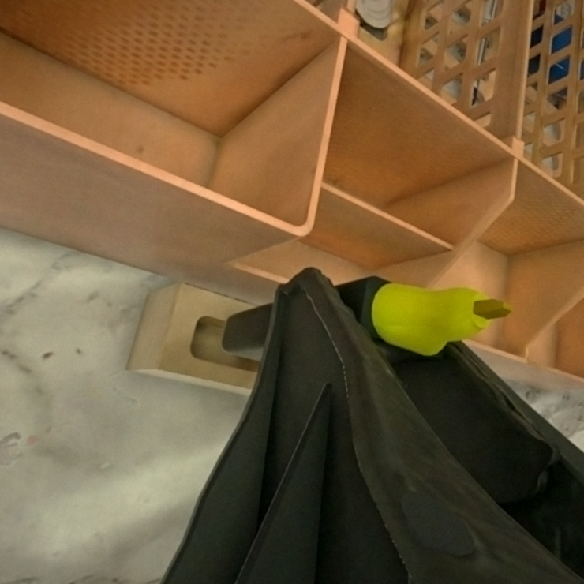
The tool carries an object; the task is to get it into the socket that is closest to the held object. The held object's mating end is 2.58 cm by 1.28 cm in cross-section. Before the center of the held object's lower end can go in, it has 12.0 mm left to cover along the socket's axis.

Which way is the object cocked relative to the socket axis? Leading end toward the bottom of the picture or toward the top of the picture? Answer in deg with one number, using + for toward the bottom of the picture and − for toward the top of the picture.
+0.8

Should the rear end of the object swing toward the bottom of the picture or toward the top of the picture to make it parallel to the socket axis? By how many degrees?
Down, 0.8°

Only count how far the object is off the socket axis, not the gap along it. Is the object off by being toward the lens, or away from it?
Away from the lens, 2.7 mm.

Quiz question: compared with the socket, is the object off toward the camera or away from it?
Away from it
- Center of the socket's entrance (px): (232, 345)
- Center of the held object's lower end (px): (256, 341)
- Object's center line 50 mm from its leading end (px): (347, 329)
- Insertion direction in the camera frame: [-0.65, 0.09, 0.75]
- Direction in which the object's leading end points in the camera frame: [-0.65, 0.11, 0.75]
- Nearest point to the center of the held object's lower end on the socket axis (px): (248, 343)
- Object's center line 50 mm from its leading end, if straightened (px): (348, 331)
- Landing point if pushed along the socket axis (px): (240, 343)
